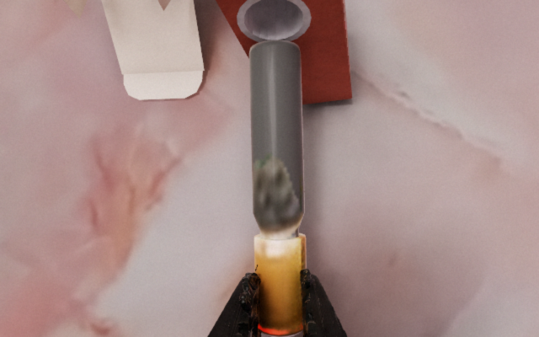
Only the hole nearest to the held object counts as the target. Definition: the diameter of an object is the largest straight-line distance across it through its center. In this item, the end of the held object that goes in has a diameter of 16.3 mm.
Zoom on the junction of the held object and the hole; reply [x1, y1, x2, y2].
[160, 0, 440, 280]
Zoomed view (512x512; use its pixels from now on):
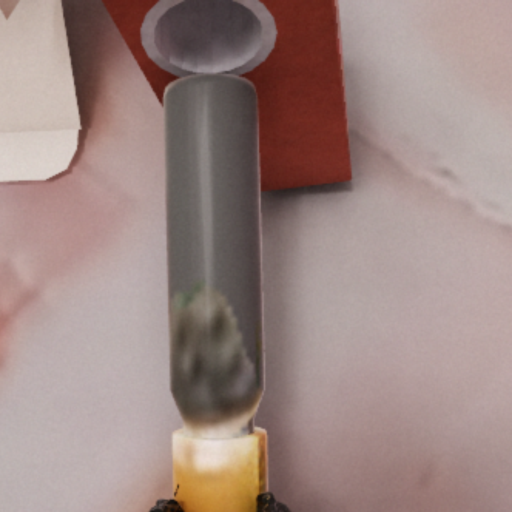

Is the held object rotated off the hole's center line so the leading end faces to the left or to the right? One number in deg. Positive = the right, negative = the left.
-1

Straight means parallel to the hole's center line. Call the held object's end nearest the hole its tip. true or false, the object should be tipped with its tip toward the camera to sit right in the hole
false

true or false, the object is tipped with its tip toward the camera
true

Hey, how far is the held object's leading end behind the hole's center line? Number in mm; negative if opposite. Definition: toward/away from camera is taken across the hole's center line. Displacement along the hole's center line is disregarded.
+8.4

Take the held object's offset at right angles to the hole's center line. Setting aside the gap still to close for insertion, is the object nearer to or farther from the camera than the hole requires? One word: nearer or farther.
farther

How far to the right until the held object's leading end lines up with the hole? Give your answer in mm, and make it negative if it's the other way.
-0.2
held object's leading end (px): [209, 90]
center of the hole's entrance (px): [208, 38]
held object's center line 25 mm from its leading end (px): [213, 234]
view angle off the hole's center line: 50 degrees
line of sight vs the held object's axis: 70 degrees
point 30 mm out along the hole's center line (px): [208, 207]
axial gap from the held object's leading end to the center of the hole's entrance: 3.7 mm
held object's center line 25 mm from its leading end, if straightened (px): [210, 223]
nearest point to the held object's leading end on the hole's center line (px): [208, 57]
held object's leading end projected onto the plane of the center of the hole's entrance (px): [209, 71]
